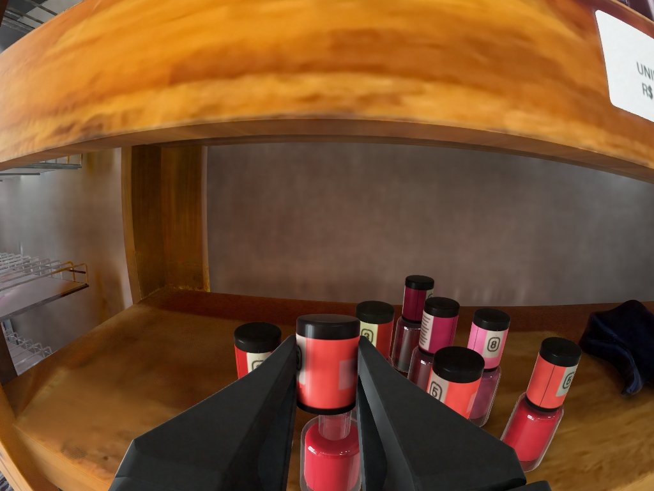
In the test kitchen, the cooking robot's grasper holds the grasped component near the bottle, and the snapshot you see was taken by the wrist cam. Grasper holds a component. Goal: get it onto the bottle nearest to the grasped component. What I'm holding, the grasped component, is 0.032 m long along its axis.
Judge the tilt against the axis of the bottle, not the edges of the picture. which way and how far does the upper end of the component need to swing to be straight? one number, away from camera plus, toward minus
-15°

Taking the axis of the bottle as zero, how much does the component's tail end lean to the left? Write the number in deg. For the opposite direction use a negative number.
1

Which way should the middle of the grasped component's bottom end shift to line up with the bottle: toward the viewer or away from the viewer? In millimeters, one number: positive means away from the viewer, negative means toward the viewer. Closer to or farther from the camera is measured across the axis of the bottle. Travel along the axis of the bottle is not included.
8.0

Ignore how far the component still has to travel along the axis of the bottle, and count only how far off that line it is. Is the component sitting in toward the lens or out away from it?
in
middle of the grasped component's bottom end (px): [325, 402]
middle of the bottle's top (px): [335, 409]
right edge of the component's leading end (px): [355, 403]
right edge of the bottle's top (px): [351, 410]
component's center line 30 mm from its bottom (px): [328, 322]
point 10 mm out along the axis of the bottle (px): [336, 390]
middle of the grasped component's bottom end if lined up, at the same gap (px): [336, 390]
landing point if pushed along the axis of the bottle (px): [325, 422]
